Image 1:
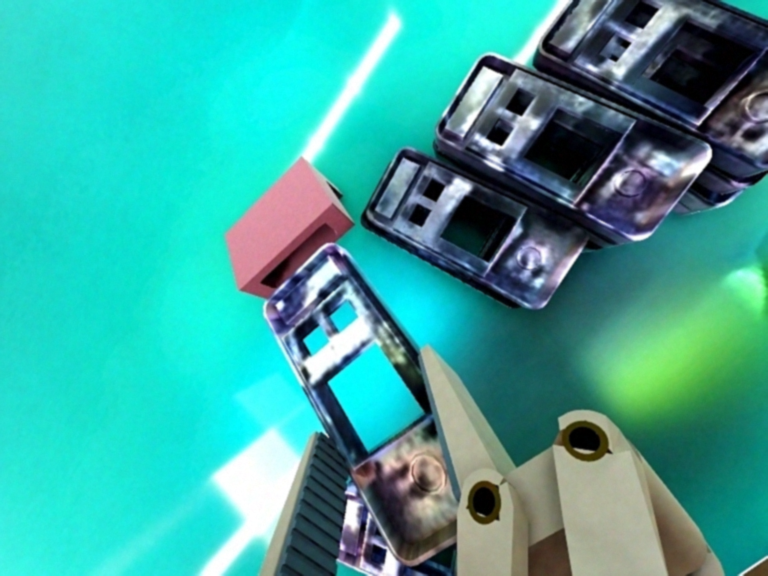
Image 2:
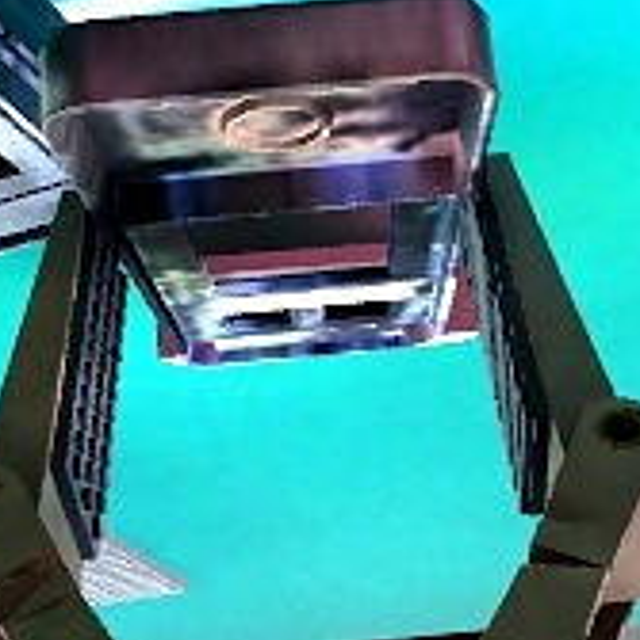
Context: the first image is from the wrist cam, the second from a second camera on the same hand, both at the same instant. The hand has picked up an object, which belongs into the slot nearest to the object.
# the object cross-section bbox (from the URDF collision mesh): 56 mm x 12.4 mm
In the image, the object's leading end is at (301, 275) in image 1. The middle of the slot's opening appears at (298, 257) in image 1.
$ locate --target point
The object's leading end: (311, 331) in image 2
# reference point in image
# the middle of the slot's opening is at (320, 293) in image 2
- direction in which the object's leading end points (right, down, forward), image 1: [-0.57, -0.75, 0.32]
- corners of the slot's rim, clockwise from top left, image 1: (258, 282), (324, 222), (338, 233), (275, 289)
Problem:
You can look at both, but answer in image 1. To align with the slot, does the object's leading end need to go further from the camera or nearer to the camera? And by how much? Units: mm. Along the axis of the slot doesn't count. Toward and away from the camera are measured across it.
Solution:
10.6 mm further
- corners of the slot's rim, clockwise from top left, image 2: (199, 275), (434, 256), (439, 310), (204, 329)
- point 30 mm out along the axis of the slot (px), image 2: (322, 281)
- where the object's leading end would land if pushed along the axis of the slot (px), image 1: (289, 247)
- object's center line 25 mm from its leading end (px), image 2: (306, 299)
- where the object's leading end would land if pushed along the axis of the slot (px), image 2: (311, 336)
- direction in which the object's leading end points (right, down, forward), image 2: [-0.01, 0.28, 0.96]
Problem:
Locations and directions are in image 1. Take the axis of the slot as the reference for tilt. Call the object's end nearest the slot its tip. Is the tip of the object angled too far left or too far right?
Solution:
Too far left
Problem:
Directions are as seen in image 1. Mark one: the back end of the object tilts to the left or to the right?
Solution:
right
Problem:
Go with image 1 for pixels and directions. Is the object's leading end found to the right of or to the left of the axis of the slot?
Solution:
left
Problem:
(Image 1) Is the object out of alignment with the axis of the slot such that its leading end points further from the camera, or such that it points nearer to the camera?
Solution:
nearer
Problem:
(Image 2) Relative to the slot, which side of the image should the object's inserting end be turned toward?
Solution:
Left
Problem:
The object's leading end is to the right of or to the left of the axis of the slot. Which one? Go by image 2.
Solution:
left
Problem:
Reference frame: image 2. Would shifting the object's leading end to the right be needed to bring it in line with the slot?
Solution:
yes
